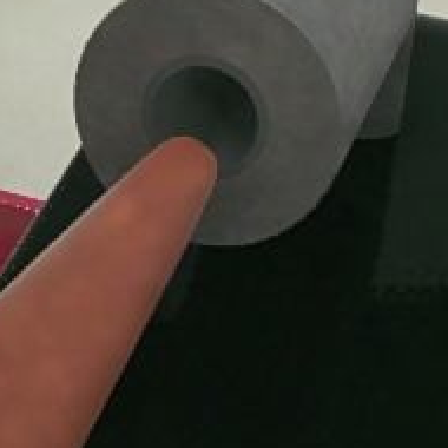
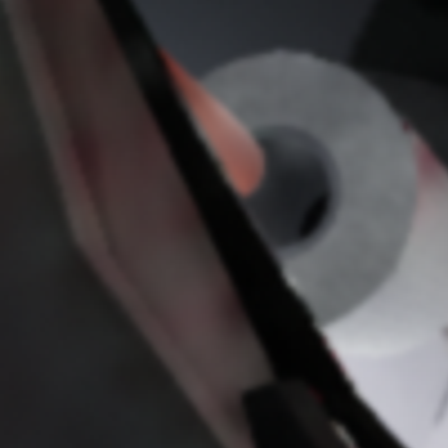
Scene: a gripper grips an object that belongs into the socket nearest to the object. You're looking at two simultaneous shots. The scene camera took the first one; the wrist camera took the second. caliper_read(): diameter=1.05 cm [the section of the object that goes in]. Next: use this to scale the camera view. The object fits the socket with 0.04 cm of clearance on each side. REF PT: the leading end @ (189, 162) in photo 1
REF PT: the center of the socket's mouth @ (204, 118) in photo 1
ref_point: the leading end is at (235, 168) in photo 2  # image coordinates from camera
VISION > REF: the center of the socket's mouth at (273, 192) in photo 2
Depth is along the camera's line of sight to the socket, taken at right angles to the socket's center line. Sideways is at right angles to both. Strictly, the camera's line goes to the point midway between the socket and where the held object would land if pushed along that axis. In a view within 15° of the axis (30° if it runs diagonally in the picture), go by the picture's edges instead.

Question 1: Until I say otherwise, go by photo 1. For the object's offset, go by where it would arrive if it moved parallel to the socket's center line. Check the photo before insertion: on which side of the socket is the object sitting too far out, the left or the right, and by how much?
The right, 1 mm
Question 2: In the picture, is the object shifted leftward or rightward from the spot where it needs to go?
It's shifted rightward.
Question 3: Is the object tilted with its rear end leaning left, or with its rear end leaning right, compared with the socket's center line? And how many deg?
1 degree right
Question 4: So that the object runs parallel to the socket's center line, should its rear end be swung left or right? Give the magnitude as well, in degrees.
1 degree left
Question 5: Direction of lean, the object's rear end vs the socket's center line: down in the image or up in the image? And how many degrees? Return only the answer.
0 degrees
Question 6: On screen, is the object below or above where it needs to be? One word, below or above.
below
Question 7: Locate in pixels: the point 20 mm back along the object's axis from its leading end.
(114, 260)
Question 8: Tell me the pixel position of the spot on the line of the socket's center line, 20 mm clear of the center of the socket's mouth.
(135, 199)
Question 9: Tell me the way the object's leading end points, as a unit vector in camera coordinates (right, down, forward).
[0.20, -0.30, 0.93]
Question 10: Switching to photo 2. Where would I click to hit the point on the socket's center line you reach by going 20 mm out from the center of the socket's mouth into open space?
(216, 159)
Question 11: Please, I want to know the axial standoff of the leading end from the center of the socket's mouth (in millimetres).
9
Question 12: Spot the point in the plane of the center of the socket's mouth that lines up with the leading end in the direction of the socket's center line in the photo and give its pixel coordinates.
(261, 183)
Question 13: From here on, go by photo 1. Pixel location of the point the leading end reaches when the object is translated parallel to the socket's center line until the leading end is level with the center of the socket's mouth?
(218, 126)
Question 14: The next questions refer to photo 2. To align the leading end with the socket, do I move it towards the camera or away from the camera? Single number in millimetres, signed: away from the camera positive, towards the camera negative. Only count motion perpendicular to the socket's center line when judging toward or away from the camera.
-2
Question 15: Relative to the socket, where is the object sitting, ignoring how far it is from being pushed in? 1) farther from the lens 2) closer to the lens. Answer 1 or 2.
1
